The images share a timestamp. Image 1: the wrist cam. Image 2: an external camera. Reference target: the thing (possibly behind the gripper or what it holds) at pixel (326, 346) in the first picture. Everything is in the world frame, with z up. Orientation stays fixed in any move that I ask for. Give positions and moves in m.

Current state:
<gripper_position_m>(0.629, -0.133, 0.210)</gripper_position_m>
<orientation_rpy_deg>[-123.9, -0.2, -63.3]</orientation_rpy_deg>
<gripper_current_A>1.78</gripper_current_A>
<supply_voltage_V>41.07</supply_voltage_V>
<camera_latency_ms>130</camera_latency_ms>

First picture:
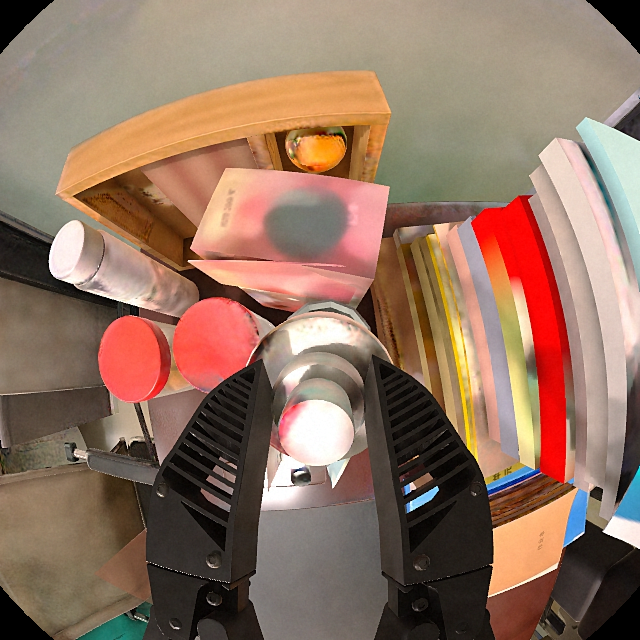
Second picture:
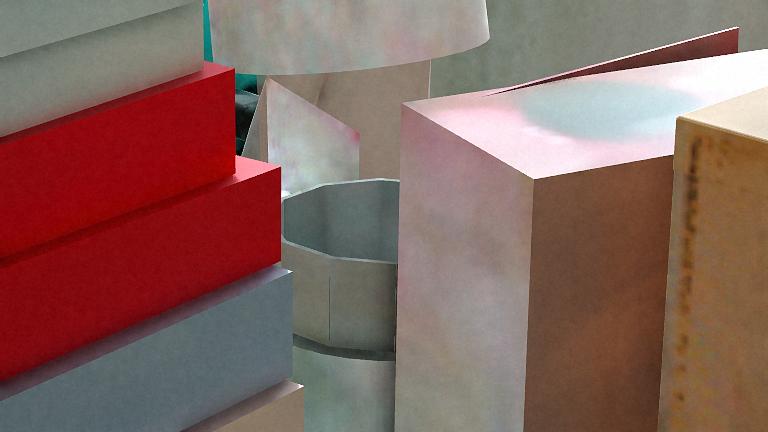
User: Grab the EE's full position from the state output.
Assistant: (0.629, -0.133, 0.210)
